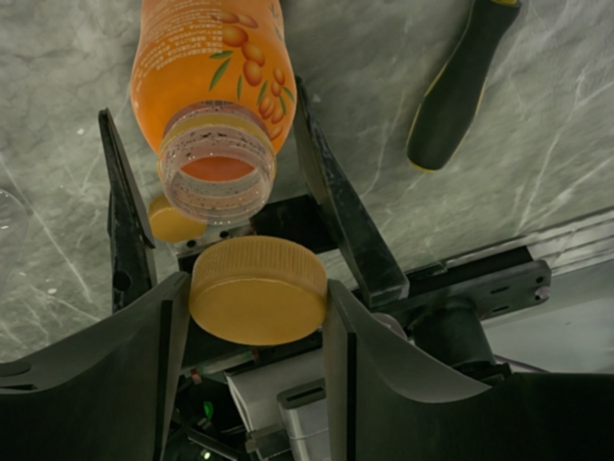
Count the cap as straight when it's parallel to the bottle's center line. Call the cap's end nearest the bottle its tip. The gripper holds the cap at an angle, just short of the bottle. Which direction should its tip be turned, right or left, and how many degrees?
Left, 8 degrees
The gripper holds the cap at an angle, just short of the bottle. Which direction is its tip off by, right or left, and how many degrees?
Right, 8 degrees
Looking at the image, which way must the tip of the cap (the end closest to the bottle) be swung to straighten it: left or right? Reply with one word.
left
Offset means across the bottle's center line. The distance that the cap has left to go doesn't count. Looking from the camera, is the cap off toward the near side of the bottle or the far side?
Far side
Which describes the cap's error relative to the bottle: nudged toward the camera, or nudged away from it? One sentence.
It's nudged away from the camera.
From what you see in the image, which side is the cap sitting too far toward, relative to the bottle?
The right
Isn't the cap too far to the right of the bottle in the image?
Yes
